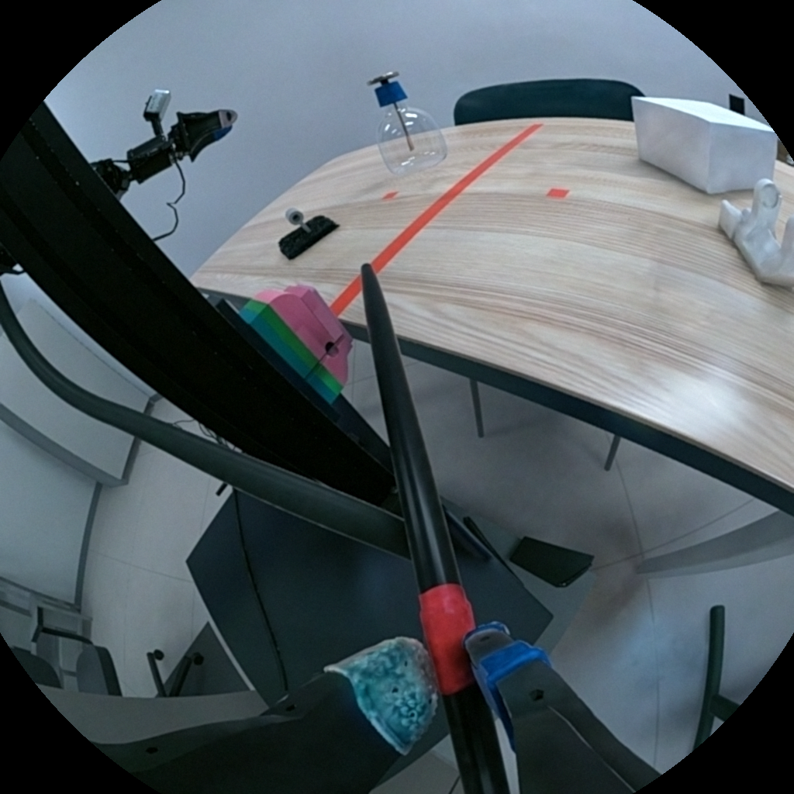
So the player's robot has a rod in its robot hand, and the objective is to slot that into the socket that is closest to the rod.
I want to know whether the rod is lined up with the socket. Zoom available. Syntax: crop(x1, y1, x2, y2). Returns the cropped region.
crop(290, 170, 430, 310)
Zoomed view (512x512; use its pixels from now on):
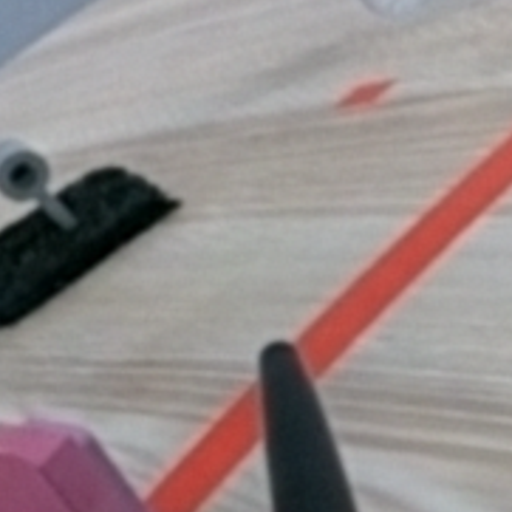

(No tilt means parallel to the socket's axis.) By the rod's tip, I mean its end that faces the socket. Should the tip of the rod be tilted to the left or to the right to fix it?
The tip should be tilted to the left.

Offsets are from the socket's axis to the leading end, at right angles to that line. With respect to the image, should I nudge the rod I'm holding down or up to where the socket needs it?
down

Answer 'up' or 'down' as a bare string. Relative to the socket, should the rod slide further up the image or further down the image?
down

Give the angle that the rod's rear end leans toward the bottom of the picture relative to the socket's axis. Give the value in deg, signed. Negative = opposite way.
+7

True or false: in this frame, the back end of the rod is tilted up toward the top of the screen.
False
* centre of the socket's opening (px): [23, 176]
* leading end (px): [278, 353]
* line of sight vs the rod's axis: 27°
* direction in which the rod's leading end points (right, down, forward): [-0.17, -0.76, 0.63]

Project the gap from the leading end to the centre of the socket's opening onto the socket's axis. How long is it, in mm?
Hard to tell when looking along the axis: probably 206 to 250 mm. A side view would settle it.
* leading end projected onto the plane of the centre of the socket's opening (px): [33, 157]
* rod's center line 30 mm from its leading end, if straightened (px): [350, 414]
